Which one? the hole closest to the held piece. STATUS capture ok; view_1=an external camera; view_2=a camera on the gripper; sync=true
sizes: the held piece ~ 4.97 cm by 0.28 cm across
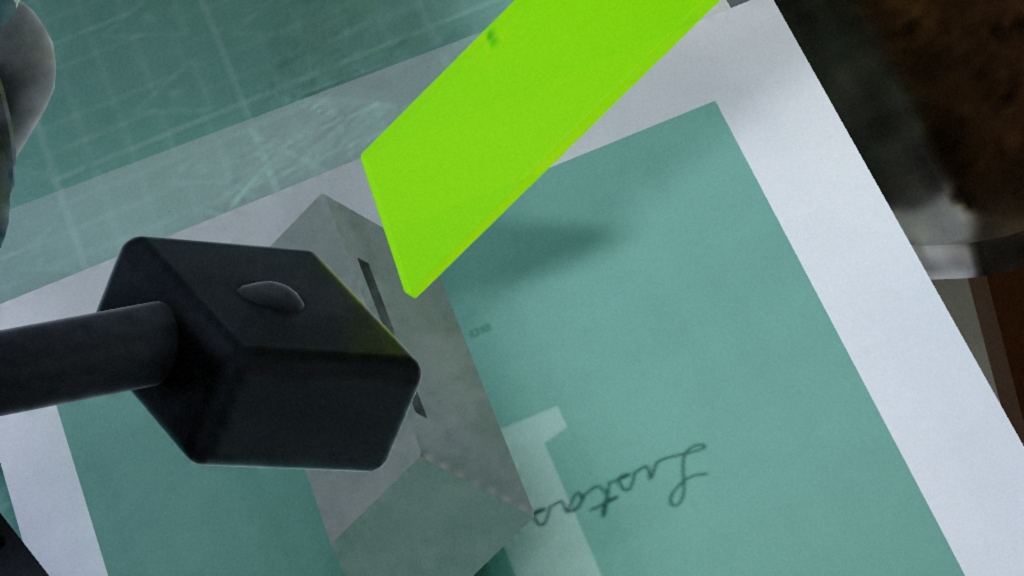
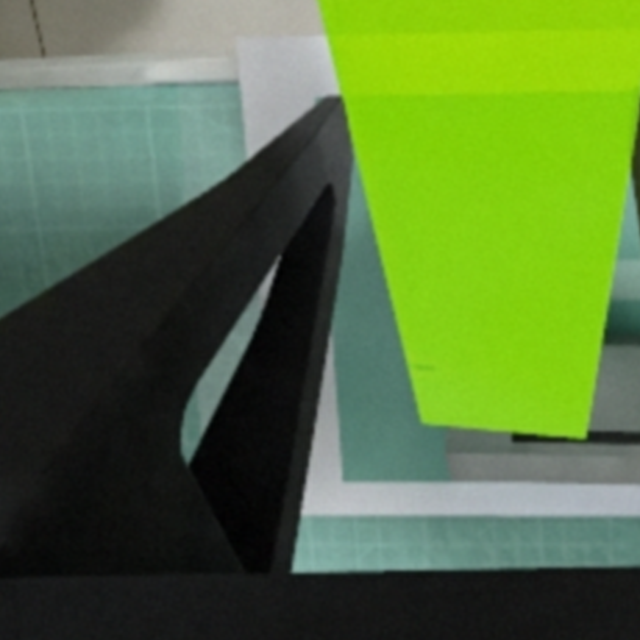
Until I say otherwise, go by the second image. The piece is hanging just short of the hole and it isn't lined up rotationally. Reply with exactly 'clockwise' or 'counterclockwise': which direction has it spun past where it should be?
clockwise
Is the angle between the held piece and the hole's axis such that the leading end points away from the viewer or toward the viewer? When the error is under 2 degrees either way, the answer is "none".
none
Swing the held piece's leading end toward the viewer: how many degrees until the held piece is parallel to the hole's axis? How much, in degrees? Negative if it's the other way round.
-1
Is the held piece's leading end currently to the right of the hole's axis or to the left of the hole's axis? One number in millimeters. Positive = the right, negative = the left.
-27
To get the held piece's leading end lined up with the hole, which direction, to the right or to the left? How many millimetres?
27 mm right
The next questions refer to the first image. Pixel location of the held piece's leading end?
(385, 226)
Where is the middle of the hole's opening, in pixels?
(391, 336)
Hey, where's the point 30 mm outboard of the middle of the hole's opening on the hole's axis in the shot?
(487, 239)
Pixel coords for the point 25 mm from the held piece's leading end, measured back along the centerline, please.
(465, 146)
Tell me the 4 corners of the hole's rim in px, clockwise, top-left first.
(356, 256), (368, 263), (427, 418), (415, 412)
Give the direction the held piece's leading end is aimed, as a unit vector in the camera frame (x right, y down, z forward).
[-0.68, 0.66, 0.32]
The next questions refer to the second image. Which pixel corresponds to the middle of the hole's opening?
(592, 437)
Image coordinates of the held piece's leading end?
(503, 426)
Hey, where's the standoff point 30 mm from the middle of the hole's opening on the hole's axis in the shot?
(599, 400)
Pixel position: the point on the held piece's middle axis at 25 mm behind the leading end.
(501, 393)
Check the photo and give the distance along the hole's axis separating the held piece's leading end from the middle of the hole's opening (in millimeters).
9
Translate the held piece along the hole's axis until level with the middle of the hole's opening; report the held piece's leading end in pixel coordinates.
(503, 436)
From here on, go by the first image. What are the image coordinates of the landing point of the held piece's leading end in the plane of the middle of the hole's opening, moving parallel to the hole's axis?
(359, 253)
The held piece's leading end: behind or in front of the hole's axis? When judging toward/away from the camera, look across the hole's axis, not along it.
Behind
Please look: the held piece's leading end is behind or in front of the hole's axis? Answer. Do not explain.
Behind
